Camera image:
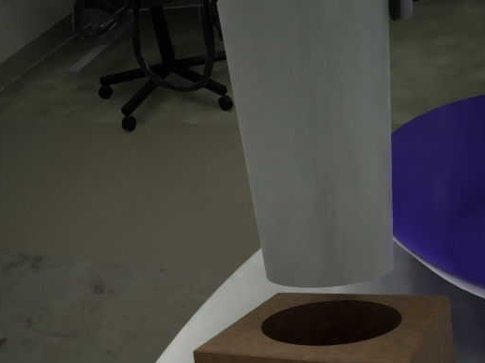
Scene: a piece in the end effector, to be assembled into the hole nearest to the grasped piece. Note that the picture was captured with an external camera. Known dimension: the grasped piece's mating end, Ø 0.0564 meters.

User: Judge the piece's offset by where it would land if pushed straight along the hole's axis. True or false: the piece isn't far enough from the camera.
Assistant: False
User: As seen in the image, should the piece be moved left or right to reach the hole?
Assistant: Left
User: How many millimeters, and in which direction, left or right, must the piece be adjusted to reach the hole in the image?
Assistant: 1.7 mm, left
